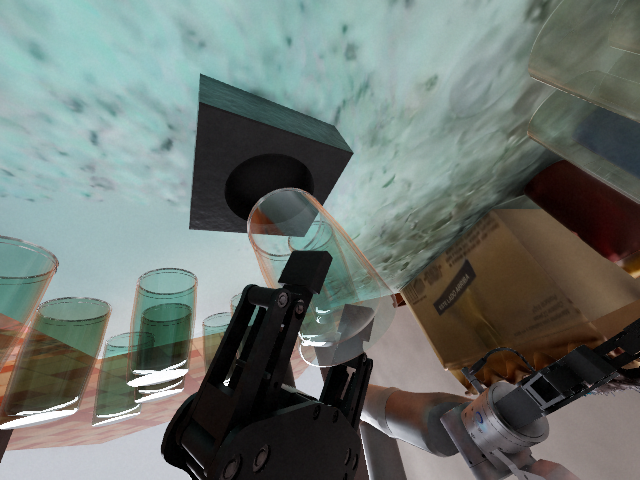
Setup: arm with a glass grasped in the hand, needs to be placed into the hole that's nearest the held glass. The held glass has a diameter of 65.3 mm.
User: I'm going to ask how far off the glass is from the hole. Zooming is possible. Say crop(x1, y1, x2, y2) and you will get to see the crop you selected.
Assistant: crop(160, 80, 510, 430)
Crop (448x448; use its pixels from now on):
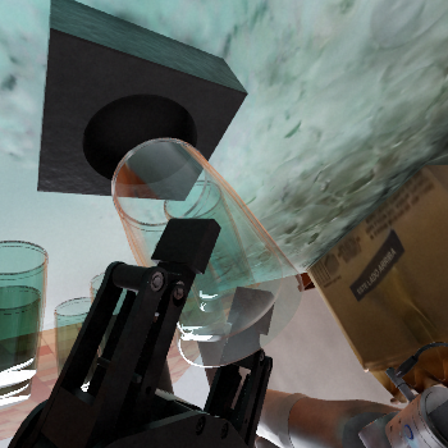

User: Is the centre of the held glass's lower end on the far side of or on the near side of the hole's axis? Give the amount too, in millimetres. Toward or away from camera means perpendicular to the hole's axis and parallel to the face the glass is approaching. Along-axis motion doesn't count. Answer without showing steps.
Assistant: Far side, 26 mm

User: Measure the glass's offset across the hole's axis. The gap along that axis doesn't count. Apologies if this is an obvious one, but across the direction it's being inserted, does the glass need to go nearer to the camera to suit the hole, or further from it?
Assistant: nearer

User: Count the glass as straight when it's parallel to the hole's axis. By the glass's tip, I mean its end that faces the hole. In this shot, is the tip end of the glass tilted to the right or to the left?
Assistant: It's tilted to the left.

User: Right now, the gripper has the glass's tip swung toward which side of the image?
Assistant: Left

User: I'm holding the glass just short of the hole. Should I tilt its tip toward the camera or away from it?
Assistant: Toward the camera.

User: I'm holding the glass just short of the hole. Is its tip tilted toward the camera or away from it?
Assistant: Away from the camera.

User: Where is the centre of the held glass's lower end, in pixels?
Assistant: (162, 184)

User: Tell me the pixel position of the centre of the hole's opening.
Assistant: (143, 146)

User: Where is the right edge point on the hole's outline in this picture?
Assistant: (197, 132)

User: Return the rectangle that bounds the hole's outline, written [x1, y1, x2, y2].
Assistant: [82, 94, 196, 184]

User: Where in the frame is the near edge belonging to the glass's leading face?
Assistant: (147, 140)

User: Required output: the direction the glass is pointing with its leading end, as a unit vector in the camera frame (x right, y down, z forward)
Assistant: [-0.39, -0.50, 0.77]

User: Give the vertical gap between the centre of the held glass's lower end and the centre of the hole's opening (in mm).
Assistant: 11 mm

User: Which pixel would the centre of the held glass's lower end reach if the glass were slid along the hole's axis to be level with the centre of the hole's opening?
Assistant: (158, 172)

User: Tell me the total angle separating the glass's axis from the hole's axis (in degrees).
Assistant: 20°
